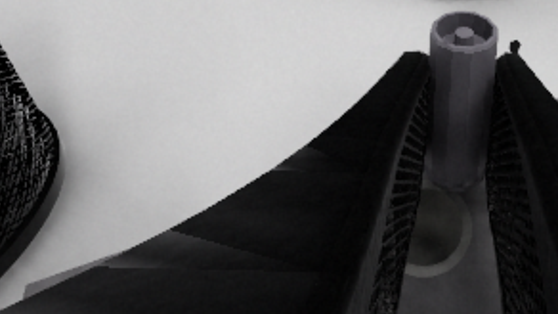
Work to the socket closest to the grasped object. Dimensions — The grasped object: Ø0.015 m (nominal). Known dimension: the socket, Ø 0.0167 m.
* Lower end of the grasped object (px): [455, 162]
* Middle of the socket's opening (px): [424, 224]
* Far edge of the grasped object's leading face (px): [460, 135]
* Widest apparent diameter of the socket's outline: 78 px
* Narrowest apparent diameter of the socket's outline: 77 px
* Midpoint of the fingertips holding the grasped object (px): [459, 89]
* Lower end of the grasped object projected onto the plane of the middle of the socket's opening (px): [450, 186]
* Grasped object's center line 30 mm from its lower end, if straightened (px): [476, 64]
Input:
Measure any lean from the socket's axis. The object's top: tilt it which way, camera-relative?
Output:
Toward the camera.
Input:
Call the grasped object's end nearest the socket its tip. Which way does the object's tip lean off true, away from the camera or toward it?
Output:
Toward
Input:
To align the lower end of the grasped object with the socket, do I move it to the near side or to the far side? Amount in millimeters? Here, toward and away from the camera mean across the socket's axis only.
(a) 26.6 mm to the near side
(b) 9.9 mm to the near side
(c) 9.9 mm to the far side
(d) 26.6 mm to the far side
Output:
b
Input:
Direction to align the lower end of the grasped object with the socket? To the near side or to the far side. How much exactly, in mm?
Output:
Near side, 9.9 mm
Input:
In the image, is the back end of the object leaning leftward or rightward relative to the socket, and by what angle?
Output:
Leftward, 5°
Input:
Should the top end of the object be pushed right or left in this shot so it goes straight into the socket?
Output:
Right.
